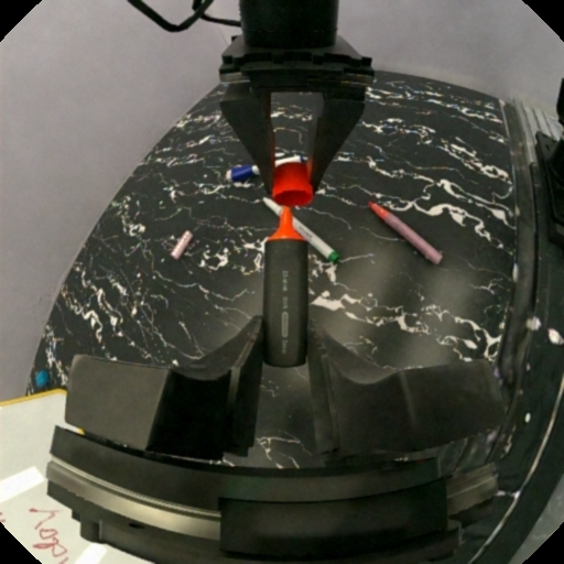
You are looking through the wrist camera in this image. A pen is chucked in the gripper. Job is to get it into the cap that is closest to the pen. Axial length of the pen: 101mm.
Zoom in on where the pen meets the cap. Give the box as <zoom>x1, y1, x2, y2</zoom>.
<zoom>220, 140, 340, 260</zoom>
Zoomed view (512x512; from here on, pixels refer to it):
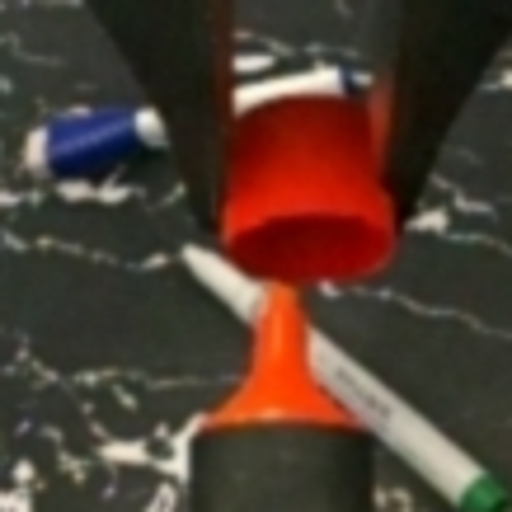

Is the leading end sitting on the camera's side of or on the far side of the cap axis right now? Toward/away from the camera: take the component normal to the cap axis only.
Far side

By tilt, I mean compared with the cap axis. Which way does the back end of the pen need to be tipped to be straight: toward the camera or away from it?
The back end needs to be tipped toward the camera.

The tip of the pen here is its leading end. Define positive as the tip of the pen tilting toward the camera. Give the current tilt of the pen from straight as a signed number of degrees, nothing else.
9.9
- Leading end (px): [282, 285]
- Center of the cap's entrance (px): [309, 249]
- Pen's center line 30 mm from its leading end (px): [281, 460]
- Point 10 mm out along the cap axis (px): [310, 295]
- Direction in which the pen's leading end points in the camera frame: [0.02, -0.96, 0.26]
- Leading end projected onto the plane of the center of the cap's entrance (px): [282, 257]
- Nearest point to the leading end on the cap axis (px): [310, 276]
